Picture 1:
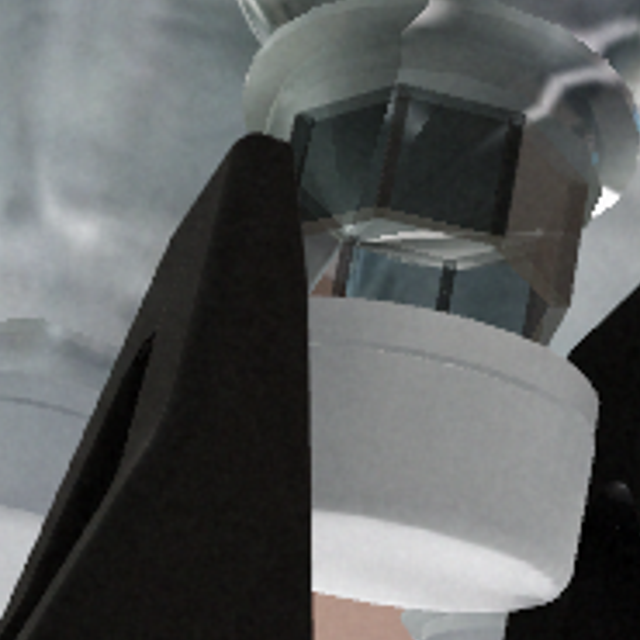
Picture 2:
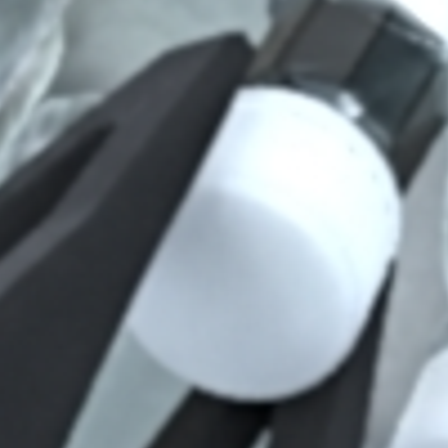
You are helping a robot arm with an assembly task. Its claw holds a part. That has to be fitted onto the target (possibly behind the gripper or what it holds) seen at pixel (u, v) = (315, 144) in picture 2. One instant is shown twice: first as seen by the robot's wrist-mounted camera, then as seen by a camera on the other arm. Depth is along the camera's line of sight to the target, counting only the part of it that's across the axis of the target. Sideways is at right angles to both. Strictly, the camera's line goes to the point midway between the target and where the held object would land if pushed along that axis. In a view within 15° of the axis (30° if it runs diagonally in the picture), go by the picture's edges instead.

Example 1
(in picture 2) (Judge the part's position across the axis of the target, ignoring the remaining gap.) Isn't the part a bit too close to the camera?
No
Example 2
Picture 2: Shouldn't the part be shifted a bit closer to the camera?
Yes
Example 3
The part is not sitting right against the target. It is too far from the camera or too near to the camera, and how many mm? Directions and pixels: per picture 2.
Too far from the camera, by 1.6 mm.
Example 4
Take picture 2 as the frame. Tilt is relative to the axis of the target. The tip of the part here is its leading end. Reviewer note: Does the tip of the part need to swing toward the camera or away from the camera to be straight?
The tip needs to swing 12° toward the camera.
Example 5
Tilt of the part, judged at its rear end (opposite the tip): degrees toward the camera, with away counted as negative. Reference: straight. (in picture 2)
12°
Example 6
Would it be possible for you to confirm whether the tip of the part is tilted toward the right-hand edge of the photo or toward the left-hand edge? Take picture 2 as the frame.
It is tilted toward the left-hand edge.
